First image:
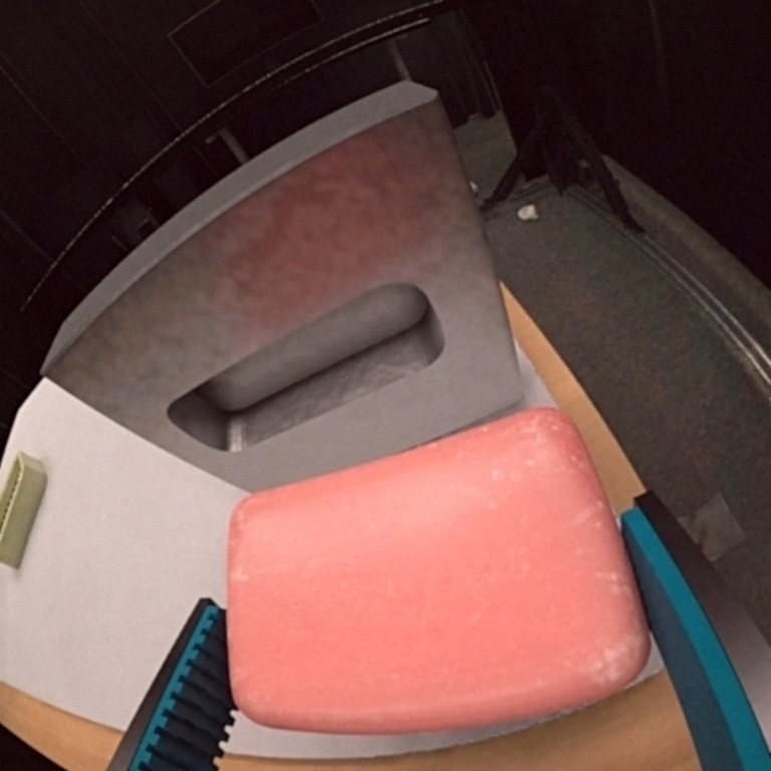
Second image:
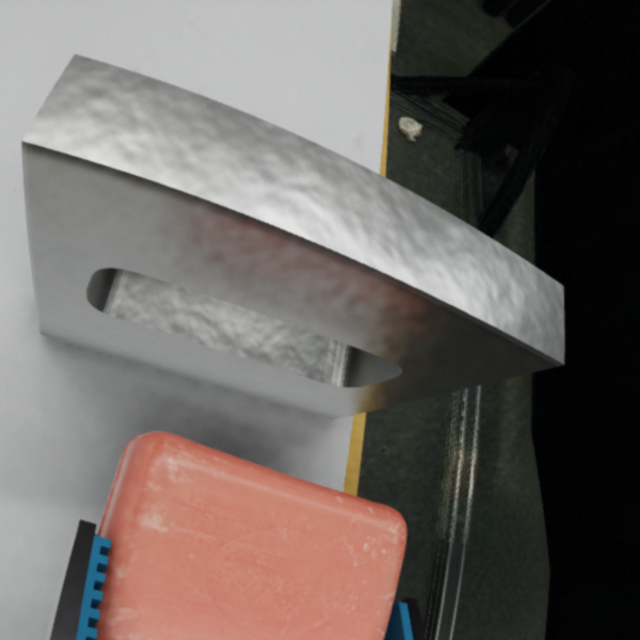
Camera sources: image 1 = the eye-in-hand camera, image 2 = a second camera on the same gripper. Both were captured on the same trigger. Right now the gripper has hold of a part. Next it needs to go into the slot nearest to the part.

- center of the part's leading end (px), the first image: [392, 471]

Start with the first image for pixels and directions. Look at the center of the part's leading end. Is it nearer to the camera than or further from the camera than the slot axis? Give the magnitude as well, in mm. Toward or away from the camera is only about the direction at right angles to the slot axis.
nearer, 1.4 mm
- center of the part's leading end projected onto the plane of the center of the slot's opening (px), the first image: [366, 369]

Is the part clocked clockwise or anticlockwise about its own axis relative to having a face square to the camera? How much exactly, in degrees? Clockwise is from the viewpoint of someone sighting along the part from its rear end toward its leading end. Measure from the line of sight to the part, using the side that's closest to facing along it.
anticlockwise, 18 degrees
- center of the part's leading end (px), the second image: [277, 473]
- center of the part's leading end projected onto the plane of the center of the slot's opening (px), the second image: [298, 362]

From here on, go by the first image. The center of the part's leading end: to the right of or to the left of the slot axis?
right

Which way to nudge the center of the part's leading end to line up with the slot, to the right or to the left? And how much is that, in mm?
left, 19.2 mm
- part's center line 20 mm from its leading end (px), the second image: [258, 547]
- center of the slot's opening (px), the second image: [245, 336]
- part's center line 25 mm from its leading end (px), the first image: [409, 582]
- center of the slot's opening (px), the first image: [296, 384]
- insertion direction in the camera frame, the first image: [-0.21, -0.76, 0.61]

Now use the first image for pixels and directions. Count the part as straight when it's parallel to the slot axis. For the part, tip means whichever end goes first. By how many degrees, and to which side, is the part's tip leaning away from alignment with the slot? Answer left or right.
5 degrees, right

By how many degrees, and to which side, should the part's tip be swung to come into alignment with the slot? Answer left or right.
5 degrees, left

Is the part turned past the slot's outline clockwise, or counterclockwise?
clockwise

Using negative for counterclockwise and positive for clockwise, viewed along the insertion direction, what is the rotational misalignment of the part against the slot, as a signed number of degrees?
+2°
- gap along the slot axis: 30.7 mm
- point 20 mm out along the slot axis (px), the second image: [228, 413]

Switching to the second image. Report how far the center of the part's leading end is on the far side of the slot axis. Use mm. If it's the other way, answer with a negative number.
12.2

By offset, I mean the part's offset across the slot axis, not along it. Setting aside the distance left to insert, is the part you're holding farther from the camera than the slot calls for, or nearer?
Farther
